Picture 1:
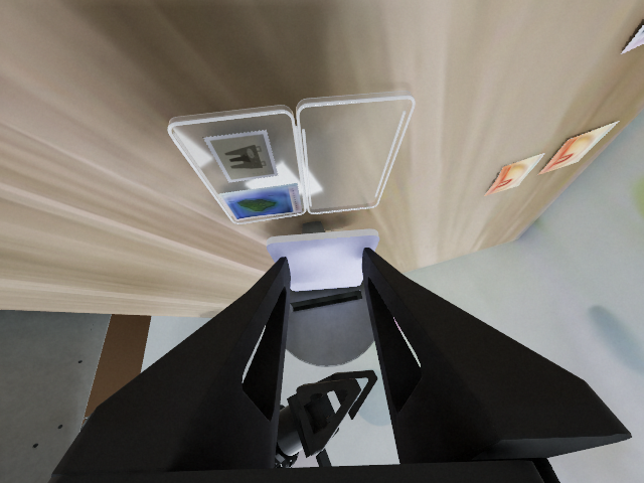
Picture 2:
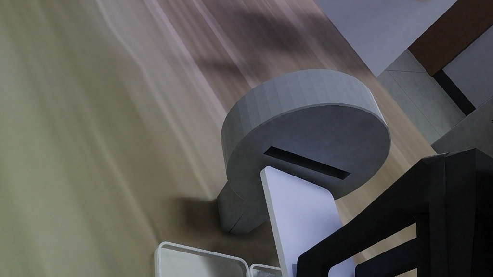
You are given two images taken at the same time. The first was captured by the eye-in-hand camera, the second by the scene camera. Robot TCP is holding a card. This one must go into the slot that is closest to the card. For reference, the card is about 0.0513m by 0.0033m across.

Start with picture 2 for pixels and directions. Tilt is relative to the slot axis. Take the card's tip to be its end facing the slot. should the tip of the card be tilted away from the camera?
yes
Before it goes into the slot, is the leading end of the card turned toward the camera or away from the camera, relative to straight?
toward
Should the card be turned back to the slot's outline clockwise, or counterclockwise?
counterclockwise
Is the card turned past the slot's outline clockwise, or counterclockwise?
clockwise
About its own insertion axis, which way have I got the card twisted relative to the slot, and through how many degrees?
Clockwise, through 6 degrees.
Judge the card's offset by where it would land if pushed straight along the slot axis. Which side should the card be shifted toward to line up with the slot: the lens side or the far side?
the lens side
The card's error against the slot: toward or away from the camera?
Away
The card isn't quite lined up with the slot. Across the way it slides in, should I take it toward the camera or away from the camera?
toward
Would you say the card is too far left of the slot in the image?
Yes
